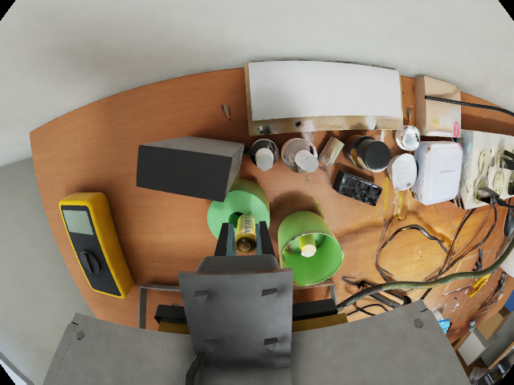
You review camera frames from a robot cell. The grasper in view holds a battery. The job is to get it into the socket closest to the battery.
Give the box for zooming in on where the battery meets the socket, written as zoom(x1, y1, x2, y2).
zoom(200, 170, 300, 270)
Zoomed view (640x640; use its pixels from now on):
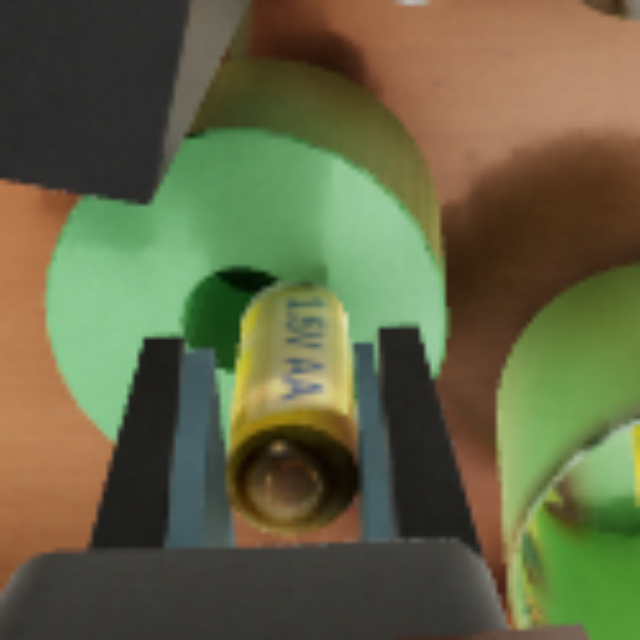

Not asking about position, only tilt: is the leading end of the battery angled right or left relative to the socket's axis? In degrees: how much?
3° left

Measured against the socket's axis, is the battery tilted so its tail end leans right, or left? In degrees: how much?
3° right

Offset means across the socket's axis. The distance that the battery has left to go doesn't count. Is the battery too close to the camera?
Yes.

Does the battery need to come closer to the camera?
No.

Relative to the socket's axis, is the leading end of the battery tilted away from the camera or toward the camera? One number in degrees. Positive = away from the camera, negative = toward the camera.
5

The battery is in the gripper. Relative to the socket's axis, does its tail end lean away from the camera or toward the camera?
Toward
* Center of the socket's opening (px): [242, 324]
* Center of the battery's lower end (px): [295, 327]
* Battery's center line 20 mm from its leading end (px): [294, 388]
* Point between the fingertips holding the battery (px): [288, 451]
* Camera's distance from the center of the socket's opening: 18.7 cm
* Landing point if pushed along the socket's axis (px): [297, 315]
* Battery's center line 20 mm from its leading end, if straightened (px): [283, 399]
